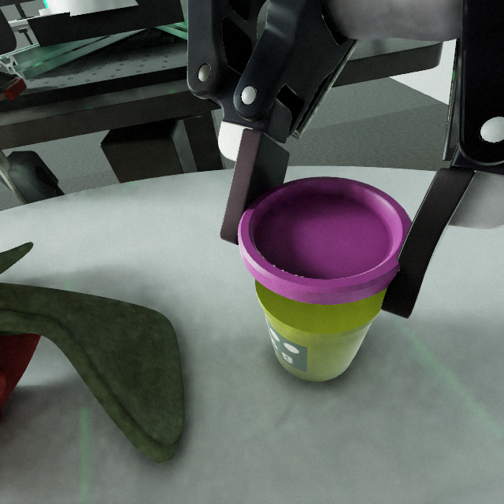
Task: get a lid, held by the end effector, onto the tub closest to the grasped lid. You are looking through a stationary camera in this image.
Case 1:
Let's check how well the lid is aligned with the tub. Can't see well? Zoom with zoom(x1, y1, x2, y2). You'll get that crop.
zoom(170, 160, 400, 390)
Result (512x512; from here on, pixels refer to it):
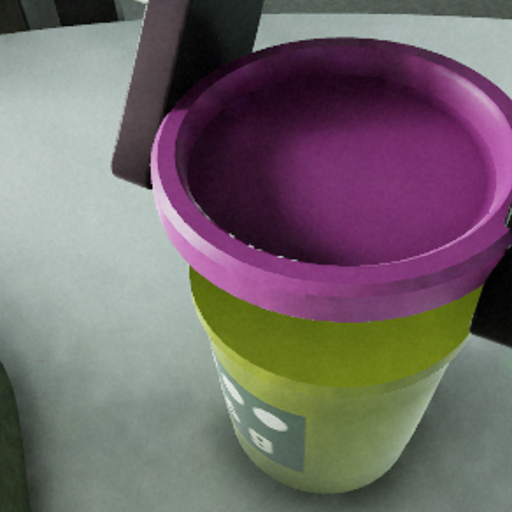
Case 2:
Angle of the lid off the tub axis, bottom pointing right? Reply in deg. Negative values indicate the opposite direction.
-1
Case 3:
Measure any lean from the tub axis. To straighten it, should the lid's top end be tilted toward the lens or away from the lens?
Away from the lens, 2 degrees.
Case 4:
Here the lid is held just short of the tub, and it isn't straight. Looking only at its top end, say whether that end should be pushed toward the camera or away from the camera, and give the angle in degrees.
Away from the camera, 2°
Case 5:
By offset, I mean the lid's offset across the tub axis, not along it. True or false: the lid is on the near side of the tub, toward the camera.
True
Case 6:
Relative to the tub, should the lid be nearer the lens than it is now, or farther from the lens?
Farther
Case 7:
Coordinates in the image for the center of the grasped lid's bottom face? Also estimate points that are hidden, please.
[334, 172]
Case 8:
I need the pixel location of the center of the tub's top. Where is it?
[331, 258]
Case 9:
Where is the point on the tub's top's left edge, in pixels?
[189, 251]
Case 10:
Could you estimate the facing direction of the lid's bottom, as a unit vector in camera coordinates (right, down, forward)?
[0.12, 0.70, 0.71]
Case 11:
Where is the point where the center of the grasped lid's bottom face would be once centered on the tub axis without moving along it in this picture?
[335, 162]
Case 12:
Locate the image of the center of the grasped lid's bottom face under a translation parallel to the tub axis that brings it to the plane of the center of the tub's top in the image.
[331, 269]
